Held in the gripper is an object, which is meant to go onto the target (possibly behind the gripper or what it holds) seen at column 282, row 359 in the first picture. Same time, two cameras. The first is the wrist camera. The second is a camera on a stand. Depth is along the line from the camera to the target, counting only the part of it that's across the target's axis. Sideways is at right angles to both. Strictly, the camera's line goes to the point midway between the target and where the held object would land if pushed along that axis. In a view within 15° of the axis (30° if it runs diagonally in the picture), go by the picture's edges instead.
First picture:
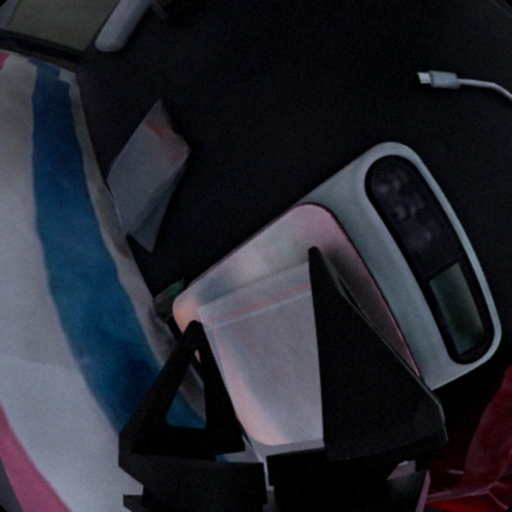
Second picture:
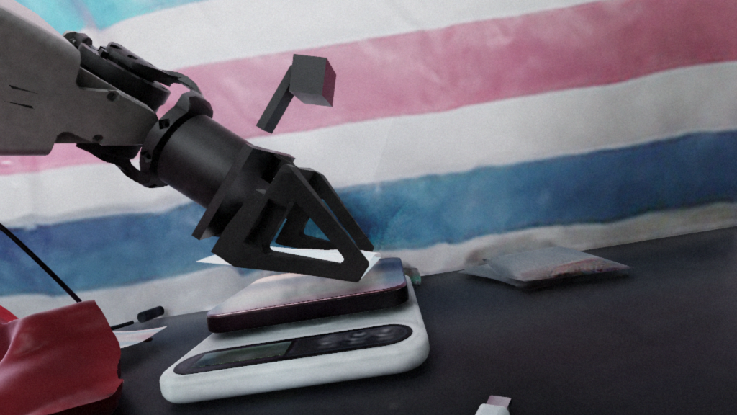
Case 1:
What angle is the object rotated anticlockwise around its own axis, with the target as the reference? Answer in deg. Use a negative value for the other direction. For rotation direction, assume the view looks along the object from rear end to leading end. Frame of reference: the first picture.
-1.3
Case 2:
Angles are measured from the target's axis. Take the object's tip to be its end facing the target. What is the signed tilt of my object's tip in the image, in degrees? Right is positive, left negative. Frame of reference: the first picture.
11.2°
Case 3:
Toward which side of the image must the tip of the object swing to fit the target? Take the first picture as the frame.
Left
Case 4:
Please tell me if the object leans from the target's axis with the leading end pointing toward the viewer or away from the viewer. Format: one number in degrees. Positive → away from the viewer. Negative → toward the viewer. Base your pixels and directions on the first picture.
8.6
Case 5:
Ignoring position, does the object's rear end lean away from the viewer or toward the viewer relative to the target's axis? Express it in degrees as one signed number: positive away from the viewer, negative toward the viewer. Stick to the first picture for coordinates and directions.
-8.6
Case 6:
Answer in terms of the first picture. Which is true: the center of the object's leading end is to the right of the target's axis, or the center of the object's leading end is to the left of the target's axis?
right
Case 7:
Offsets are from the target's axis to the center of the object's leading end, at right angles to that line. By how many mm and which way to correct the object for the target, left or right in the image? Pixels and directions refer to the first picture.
12.2 mm left
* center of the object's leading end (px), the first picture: (291, 388)
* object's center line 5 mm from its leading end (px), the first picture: (286, 391)
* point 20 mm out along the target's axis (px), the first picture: (267, 378)
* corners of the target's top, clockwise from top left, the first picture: (165, 303), (316, 189), (432, 405), (258, 447)
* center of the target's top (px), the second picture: (318, 280)
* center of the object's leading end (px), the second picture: (299, 259)
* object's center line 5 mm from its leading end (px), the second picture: (300, 252)
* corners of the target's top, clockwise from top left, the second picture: (196, 317), (260, 277), (400, 255), (407, 285)
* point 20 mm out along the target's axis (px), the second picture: (314, 254)
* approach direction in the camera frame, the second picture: [0.16, 0.99, 0.02]
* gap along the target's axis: 18.5 mm
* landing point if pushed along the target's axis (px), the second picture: (303, 284)
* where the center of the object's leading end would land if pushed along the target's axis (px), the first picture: (303, 368)
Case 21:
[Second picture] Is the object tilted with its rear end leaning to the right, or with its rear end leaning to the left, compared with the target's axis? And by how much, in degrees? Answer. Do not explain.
right, 13.3°
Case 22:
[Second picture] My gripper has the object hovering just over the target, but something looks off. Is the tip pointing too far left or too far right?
Too far left.
